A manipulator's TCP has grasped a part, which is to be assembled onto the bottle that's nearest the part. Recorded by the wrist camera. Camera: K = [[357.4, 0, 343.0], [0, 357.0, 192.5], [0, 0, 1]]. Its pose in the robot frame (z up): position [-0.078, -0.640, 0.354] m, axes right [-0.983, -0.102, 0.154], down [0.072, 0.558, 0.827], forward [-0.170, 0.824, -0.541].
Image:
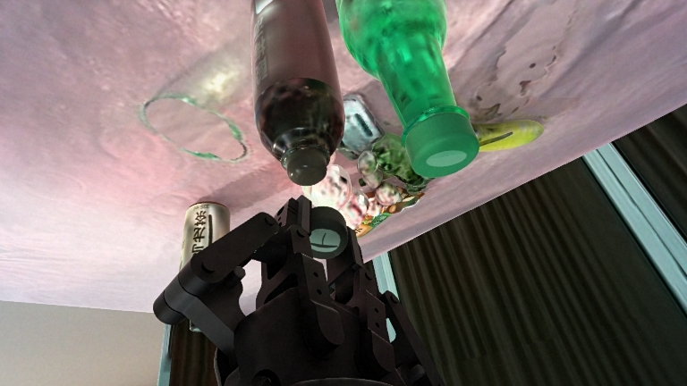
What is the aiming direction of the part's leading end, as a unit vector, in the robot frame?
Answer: [-0.11, 0.44, -0.89]
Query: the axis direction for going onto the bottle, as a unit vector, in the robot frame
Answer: [0.00, 0.00, -1.00]
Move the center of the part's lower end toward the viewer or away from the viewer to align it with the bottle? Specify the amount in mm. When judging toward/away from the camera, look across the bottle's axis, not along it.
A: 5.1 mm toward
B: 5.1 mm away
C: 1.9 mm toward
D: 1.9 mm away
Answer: A
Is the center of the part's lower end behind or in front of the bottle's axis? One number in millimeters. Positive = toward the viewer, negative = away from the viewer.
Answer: -5.1
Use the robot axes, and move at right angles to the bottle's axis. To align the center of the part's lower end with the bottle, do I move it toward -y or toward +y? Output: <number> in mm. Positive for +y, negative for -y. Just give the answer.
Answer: -4.5
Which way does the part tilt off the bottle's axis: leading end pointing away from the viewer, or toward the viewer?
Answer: Away
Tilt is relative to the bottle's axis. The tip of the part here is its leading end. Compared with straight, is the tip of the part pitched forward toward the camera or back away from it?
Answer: The tip is pitched back away from the camera.
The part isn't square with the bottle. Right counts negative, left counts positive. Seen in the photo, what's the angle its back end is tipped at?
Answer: 3°
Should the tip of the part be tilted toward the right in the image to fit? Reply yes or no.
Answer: no
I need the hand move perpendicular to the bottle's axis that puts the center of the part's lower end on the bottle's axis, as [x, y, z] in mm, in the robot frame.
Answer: [5.7, -4.5, 0.0]
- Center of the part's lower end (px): (322, 225)
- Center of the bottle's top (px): (308, 178)
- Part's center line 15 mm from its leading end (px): (323, 240)
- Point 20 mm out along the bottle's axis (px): (311, 204)
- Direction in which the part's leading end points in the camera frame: [-0.08, -0.50, 0.86]
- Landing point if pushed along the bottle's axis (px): (316, 181)
